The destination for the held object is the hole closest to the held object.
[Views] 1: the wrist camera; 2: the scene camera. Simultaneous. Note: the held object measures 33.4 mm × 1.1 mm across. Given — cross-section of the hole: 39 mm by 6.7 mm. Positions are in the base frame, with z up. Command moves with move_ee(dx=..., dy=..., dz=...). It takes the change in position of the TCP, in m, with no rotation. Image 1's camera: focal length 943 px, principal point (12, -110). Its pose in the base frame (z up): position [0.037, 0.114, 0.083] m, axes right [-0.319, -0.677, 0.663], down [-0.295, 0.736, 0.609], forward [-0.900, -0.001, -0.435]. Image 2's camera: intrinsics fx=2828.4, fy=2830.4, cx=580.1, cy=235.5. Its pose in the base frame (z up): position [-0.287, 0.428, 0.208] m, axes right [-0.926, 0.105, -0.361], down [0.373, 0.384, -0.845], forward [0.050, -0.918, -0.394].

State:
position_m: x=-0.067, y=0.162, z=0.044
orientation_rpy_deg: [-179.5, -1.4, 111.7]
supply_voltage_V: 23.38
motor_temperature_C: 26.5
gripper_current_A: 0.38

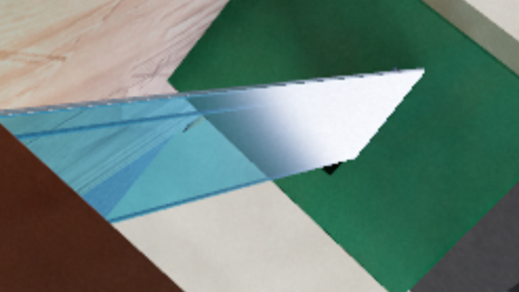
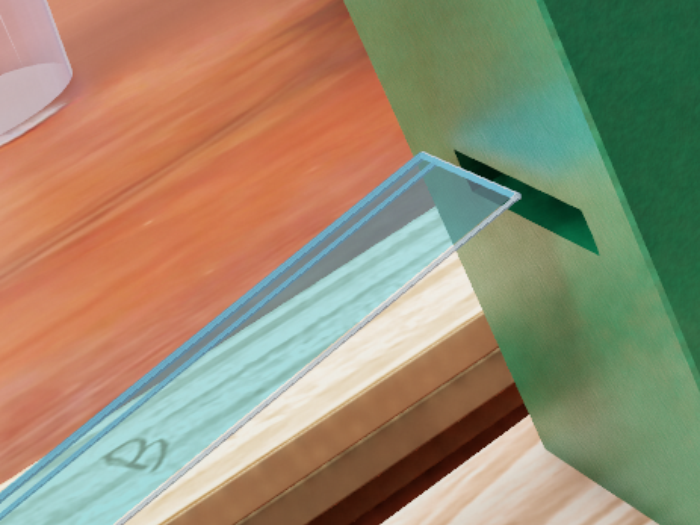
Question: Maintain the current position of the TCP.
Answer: move_ee(dx=0.000, dy=0.000, dz=0.000)
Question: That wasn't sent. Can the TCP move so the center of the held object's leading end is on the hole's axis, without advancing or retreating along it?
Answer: move_ee(dx=-0.003, dy=0.007, dz=-0.004)
